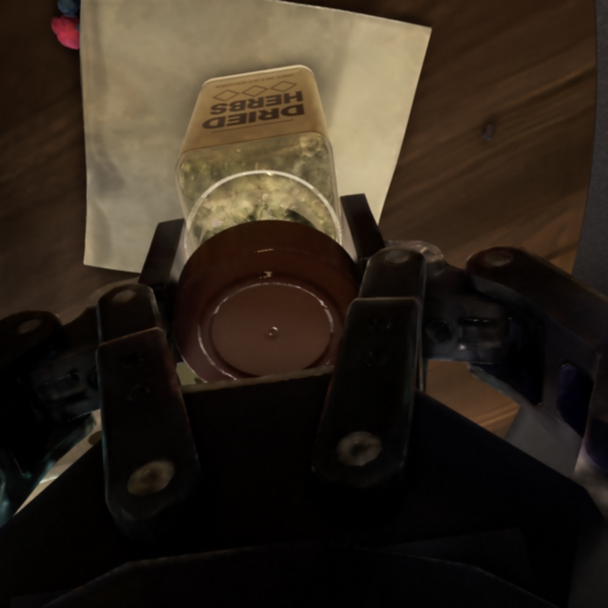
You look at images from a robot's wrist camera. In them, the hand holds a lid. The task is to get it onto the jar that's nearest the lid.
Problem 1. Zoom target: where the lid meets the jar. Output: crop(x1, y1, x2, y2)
crop(100, 140, 410, 450)
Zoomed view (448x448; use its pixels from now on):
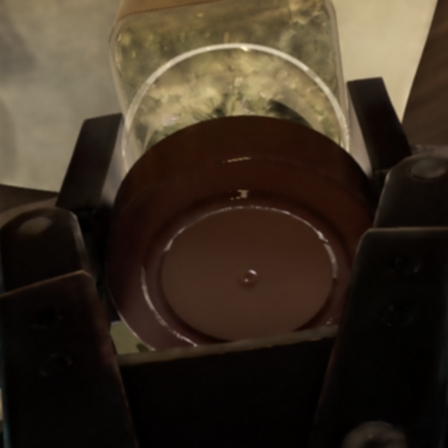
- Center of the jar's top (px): (236, 179)
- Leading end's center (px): (246, 232)
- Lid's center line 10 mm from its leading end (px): (247, 269)
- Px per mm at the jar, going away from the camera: 5.2
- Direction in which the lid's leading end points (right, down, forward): [-0.06, -0.59, 0.80]
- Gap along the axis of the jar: 5.0 mm
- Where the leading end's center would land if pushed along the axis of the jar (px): (246, 216)
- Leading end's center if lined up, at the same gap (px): (236, 195)
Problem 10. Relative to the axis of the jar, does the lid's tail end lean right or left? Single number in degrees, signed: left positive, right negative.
-1
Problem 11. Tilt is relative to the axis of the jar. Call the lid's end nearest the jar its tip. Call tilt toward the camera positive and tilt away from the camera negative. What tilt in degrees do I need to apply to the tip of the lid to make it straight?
-2°
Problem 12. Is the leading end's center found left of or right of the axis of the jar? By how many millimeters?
Right, 1.7 mm
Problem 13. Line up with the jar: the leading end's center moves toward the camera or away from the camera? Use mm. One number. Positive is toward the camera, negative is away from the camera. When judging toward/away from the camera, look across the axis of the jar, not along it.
7.2
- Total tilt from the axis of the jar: 2°
